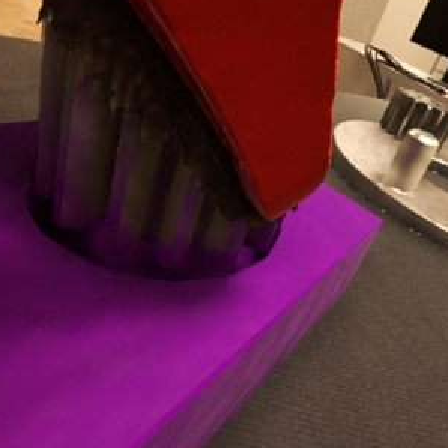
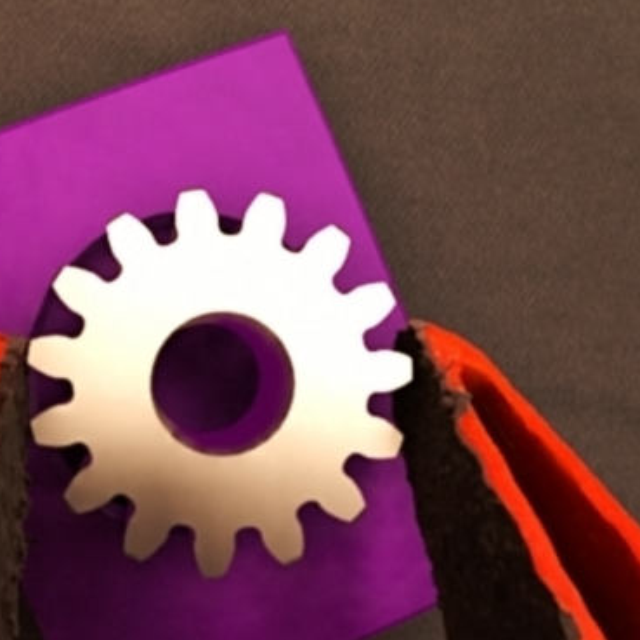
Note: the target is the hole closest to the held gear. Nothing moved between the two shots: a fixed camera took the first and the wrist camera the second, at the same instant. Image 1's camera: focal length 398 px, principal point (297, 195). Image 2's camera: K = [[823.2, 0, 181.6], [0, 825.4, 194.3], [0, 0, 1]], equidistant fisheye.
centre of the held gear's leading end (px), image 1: (171, 190)
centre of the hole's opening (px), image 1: (167, 194)
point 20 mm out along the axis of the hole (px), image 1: (190, 96)
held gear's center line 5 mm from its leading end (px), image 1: (177, 167)
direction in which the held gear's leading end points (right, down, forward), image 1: [-0.35, 0.82, 0.45]
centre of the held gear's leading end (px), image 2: (204, 377)
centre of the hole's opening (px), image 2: (188, 373)
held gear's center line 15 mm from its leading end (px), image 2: (214, 380)
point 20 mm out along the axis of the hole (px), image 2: (197, 377)
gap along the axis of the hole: 2.5 mm
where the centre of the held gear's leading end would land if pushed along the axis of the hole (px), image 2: (203, 377)
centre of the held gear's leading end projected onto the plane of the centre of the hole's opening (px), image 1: (168, 201)
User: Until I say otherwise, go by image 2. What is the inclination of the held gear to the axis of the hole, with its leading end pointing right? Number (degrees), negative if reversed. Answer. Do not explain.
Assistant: 0
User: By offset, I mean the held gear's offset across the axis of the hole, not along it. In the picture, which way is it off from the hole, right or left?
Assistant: right
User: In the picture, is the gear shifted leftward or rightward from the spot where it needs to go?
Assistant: It's shifted rightward.
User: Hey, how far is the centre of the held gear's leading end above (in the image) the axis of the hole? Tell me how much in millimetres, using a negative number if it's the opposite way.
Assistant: -0.5
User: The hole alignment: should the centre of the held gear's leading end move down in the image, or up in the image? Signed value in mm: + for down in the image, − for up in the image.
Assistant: -0.5
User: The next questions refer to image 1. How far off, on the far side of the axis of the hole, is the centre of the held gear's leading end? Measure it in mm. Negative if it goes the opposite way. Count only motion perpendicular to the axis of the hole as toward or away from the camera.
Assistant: -2.1
